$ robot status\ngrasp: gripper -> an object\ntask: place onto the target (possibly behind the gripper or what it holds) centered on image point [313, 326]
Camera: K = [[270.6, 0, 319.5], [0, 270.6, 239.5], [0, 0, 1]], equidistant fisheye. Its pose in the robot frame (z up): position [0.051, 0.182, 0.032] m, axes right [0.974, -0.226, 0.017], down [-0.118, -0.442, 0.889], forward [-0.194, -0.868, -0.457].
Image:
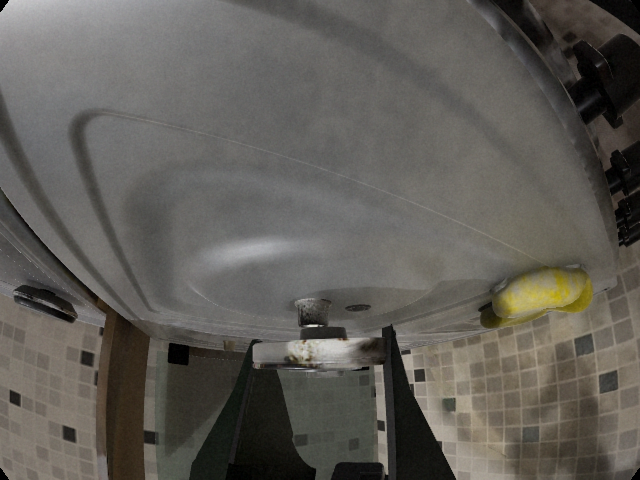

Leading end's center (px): [323, 329]
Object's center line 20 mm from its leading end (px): [324, 370]
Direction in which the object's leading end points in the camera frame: [-0.04, -0.89, 0.45]
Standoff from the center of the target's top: 2.3 mm
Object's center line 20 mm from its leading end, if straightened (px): [323, 370]
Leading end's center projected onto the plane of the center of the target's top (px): [322, 325]

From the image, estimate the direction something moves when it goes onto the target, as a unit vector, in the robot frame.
[0.00, 0.00, -1.00]

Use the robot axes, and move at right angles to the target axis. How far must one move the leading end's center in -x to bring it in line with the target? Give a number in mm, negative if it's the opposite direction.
5.3

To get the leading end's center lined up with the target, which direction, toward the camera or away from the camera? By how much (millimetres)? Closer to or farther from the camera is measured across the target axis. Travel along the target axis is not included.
Can't tell exactly from this view: somewhere between 3.0 mm toward and 11.0 mm away. A closer look or another angle would help.

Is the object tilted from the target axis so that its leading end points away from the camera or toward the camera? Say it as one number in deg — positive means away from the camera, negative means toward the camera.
-1

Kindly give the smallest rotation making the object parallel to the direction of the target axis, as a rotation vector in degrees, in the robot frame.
[-1, -1, 0]
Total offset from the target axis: 5.7 mm
